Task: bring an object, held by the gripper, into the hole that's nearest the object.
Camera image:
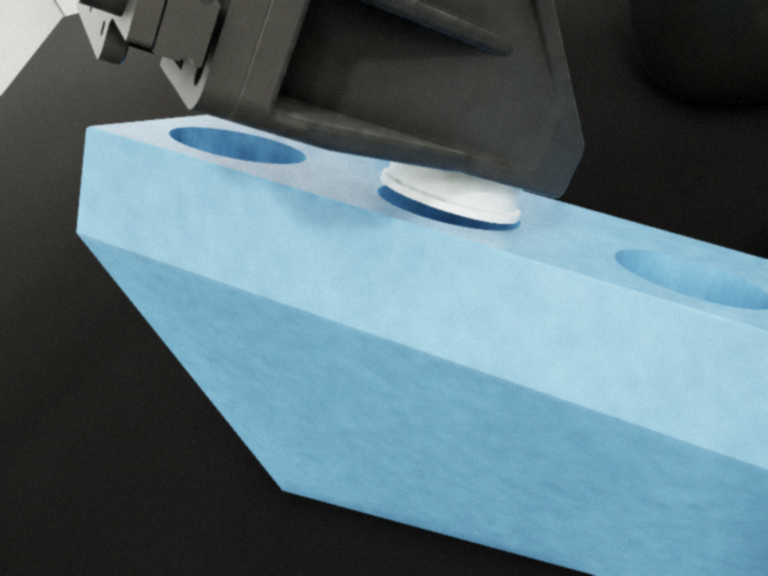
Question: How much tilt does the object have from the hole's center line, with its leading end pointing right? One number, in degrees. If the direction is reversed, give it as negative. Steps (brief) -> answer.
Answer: Leading end at (449, 198)
10 mm back along its center line: (463, 154)
If it were straight, that would be at (460, 154)
The difference has a component of 3.0 px right
At about 4.58 px/mm, that's 3.0 / 4.58 = 0.7 mm
Its back end leans asin(0.7 / 10) = 4° that way, so its leading end points left
Answer: -4
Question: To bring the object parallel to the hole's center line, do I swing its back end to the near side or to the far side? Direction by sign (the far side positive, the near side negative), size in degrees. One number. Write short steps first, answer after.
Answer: If it were straight, the object would be seen about 78° from end-on
It's seen about 80° from end-on
Its back end leans 80 - 78 = 2° to the far side, so its leading end points to the near side
Answer: -2
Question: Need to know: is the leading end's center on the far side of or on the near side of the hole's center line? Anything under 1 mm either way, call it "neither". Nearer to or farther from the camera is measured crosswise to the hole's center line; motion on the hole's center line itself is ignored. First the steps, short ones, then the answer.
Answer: Leading end at (449, 198), hole at (449, 206)
Gap along the axis ≈ 3.7 mm
Pushed straight in, it lands at (445, 213)
Its miss has a component of 8.4 px to the near side
Scale that way ≈ 0.96 px/mm
Offset = 8.4 / 0.96 = 8.8 mm
Answer: Near side
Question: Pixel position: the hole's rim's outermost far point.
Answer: (452, 192)
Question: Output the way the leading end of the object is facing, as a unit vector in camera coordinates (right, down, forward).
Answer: [-0.28, 0.91, 0.30]
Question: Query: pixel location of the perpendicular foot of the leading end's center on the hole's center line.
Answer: (452, 191)
